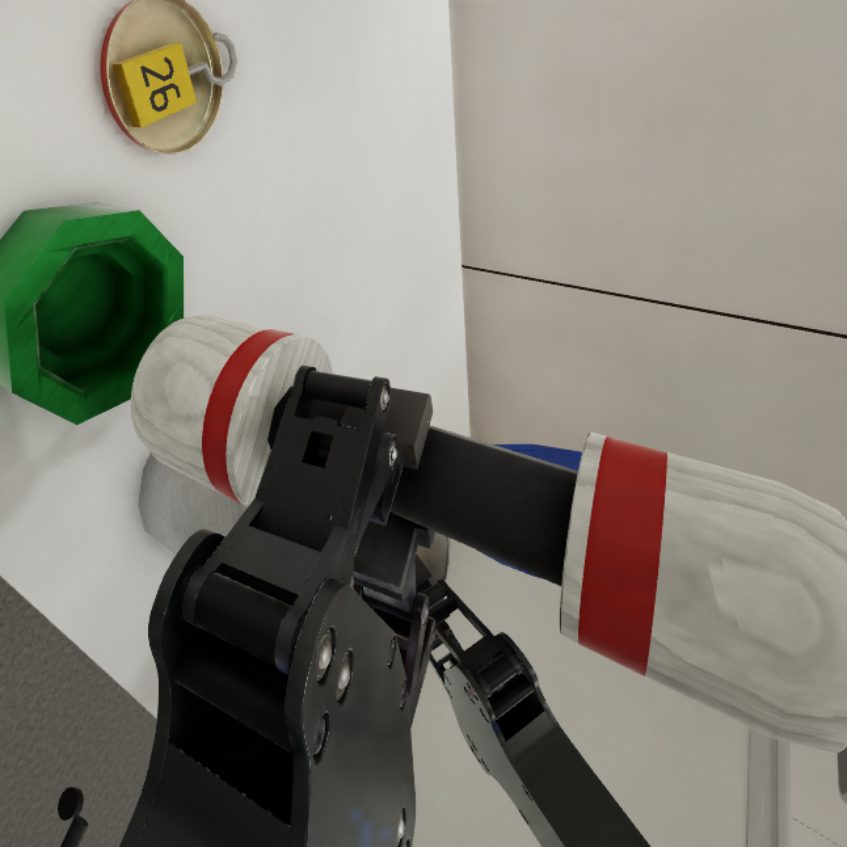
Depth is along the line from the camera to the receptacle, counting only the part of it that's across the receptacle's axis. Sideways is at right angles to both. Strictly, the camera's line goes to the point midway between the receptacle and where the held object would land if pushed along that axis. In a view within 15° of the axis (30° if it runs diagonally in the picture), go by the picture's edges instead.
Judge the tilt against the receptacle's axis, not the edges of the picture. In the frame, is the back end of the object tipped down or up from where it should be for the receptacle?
up
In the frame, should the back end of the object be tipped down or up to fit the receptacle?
down
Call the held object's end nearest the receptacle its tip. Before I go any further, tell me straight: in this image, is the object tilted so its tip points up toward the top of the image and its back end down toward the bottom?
No
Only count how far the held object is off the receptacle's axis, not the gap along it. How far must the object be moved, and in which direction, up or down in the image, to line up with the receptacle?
11 mm up
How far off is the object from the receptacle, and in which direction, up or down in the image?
11 mm down
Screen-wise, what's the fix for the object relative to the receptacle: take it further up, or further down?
Take it further up on the screen.
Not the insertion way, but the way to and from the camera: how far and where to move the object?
20 mm closer to the camera
